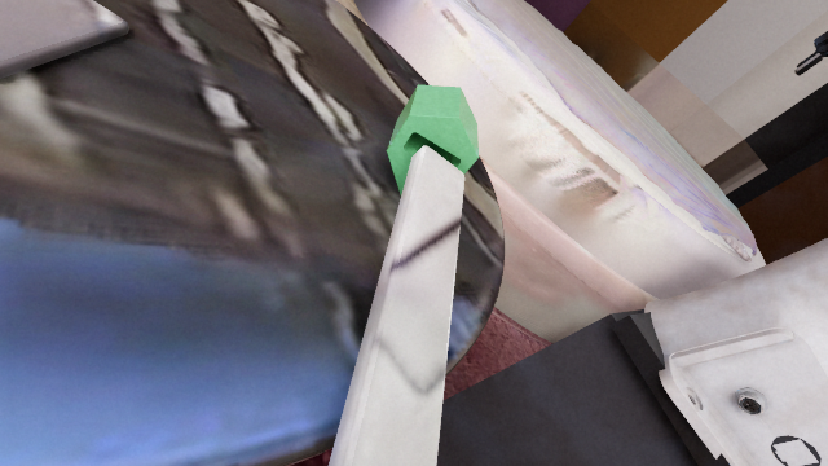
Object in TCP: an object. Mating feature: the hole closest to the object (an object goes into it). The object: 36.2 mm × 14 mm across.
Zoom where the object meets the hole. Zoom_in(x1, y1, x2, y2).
zoom_in(330, 50, 630, 350)
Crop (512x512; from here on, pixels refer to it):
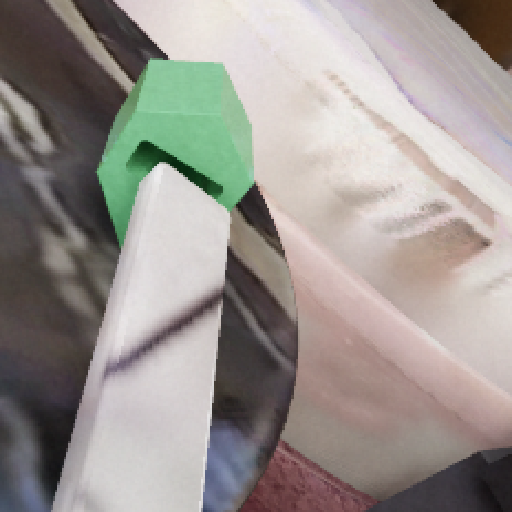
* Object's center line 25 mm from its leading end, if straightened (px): (182, 232)
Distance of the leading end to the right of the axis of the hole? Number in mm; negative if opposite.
5.5
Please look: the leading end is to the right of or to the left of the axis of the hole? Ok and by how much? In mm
5.5 mm right
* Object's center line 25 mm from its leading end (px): (178, 237)
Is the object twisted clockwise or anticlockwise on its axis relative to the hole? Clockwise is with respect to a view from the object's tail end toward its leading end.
Clockwise
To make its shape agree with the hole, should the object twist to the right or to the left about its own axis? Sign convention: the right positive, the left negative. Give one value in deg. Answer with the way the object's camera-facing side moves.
-8
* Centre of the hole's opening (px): (174, 178)
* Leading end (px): (186, 195)
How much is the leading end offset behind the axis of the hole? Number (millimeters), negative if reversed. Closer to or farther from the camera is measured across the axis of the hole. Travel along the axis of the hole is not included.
4.0
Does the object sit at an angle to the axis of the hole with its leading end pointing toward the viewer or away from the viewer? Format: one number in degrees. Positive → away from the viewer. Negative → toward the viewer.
-6
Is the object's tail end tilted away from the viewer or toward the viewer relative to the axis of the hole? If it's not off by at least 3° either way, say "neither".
Away
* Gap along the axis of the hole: 4.5 mm
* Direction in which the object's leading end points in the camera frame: [0.16, -0.73, 0.67]
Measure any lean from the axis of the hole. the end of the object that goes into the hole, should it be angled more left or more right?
left
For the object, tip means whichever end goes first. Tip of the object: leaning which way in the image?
Right
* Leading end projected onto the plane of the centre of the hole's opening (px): (187, 189)
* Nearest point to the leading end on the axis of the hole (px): (173, 184)
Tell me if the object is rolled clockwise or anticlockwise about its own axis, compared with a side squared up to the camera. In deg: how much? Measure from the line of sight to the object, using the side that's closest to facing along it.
32° clockwise
